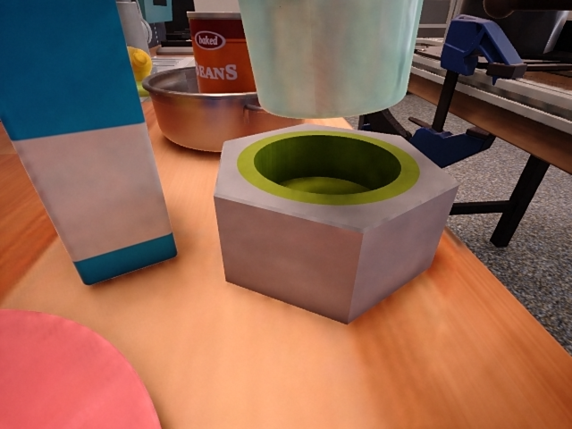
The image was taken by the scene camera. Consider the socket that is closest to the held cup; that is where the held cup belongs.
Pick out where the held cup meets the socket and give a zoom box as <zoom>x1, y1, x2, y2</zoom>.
<zoom>190, 0, 530, 340</zoom>
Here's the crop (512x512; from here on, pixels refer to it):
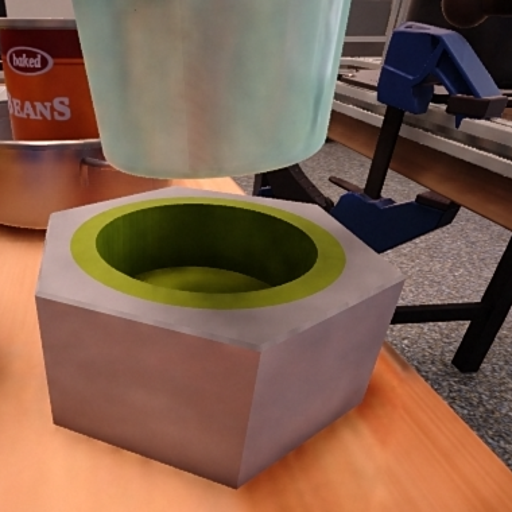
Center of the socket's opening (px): [204, 239]
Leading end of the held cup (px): [210, 153]
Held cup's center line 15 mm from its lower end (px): [209, 54]
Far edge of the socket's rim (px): [207, 203]
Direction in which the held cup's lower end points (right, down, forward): [0.09, 0.85, 0.52]
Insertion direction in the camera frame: [0.00, 0.83, 0.55]
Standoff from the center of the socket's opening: 15.8 mm
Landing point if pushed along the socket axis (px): [204, 237]

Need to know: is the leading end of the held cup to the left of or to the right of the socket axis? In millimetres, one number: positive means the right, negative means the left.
-0.1

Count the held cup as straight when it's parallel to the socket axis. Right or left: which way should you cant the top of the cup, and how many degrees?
Right, 6 degrees

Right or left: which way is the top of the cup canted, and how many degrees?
Left, 6 degrees
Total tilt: 6 degrees
